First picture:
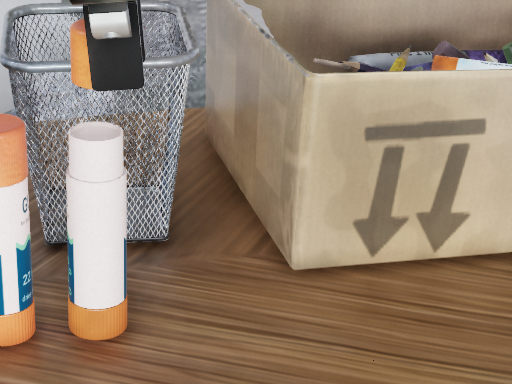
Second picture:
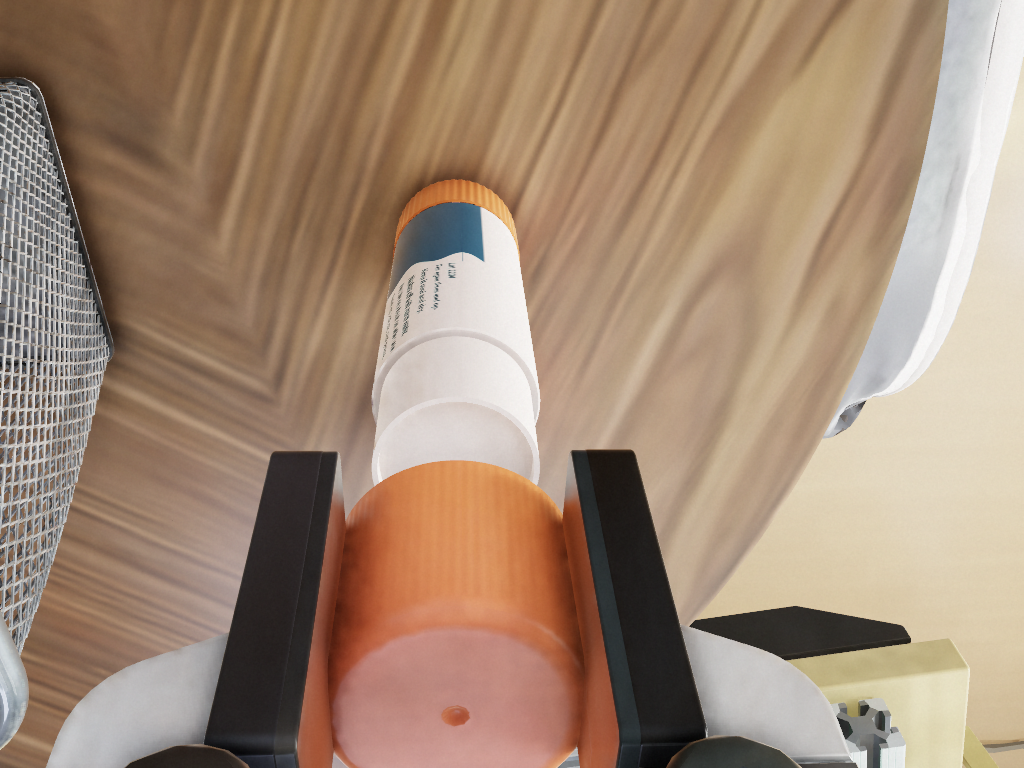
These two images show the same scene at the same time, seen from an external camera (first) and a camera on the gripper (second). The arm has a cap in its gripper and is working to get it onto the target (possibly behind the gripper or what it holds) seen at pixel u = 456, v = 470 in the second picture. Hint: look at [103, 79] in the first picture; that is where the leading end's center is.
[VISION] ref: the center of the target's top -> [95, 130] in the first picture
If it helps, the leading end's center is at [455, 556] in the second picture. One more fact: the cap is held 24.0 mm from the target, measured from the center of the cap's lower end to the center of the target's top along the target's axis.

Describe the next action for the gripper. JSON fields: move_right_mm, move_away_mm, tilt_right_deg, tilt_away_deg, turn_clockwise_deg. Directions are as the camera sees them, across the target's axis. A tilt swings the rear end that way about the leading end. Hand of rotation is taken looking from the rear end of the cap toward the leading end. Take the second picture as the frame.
{"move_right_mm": 0.0, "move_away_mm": 3.8, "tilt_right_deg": 0, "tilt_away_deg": -1, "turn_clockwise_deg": 0}
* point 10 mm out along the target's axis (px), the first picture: [95, 109]
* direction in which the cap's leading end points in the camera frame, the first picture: [-0.02, 0.91, 0.41]
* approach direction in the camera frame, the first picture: [-0.03, 0.91, 0.41]
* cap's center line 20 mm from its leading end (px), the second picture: [455, 682]
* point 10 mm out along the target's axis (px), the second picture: [456, 512]
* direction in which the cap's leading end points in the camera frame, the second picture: [-0.05, -0.49, 0.87]
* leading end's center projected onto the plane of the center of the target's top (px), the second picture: [456, 448]
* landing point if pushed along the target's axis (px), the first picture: [104, 131]

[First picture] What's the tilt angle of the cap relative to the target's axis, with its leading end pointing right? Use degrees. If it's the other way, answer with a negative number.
1

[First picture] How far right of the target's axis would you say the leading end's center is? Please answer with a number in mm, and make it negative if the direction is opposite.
3.8
